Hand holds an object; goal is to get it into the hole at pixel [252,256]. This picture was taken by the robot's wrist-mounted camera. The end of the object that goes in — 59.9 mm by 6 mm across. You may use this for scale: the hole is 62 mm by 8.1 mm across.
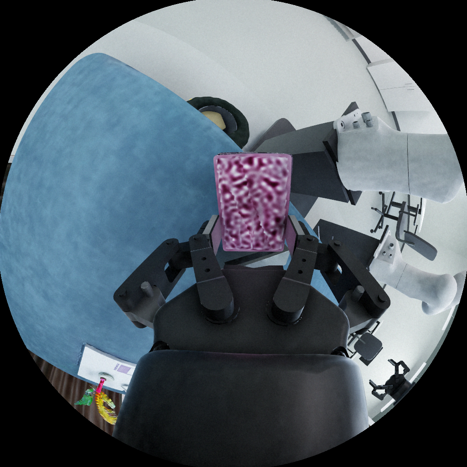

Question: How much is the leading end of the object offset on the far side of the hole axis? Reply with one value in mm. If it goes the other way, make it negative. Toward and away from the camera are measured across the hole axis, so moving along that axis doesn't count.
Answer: -5.5
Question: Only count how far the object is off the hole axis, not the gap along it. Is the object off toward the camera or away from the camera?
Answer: toward the camera
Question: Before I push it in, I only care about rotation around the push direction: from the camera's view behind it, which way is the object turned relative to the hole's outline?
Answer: Clockwise
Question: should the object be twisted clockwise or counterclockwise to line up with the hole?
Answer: counterclockwise
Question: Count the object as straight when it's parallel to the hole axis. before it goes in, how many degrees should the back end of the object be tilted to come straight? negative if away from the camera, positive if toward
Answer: +6°
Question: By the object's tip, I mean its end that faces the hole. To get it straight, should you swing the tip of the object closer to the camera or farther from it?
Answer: farther
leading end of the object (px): [253, 249]
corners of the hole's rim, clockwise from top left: [223, 262], [274, 246], [277, 251], [226, 268]
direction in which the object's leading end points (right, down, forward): [0.05, 0.85, 0.53]
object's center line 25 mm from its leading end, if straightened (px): [255, 229]
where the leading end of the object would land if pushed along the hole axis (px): [251, 260]
